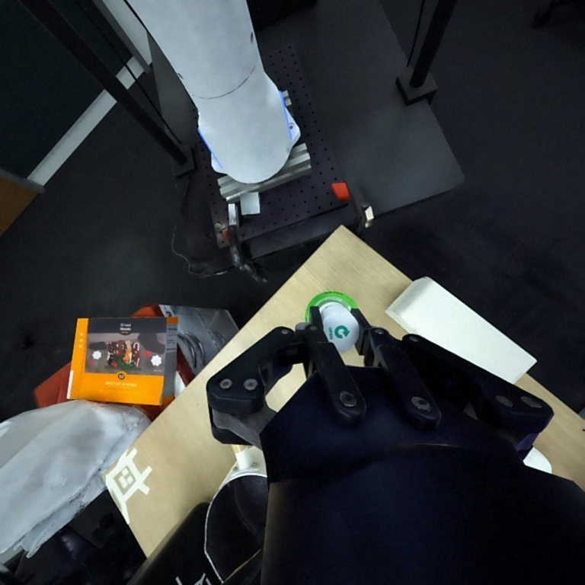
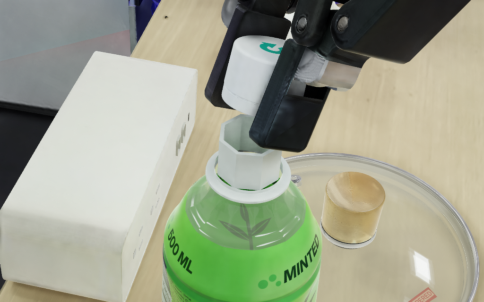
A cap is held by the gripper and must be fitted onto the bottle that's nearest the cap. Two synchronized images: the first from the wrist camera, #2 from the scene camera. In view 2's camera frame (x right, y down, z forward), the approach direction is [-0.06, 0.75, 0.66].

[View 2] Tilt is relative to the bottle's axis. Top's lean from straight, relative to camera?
16.2° away from the camera.
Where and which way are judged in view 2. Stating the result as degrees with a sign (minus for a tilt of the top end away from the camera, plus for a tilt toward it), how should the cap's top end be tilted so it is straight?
+16.2°
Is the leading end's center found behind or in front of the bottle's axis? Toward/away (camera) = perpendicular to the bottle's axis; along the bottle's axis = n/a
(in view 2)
Behind
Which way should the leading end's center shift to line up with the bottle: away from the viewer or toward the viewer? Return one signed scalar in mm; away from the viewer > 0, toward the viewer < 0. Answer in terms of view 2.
-2.3
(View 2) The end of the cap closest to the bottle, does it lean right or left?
It leans left.
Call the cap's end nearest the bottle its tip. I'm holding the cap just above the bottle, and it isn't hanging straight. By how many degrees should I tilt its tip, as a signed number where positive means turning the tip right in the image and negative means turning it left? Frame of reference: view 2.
7.8°
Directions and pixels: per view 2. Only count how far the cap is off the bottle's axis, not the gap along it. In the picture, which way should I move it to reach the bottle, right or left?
left
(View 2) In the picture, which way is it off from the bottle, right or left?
right
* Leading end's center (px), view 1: [334, 323]
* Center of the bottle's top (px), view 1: [333, 318]
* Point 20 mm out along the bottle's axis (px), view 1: [334, 318]
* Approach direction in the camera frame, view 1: [0.18, 0.12, 0.98]
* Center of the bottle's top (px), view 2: [251, 134]
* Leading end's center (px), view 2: [262, 103]
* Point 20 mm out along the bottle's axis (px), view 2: [255, 90]
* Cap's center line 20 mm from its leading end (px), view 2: [274, 51]
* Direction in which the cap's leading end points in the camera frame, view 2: [-0.21, 0.88, 0.42]
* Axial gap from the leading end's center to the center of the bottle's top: 12.9 mm
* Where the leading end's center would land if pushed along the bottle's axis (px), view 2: [259, 130]
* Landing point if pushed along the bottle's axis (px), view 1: [334, 322]
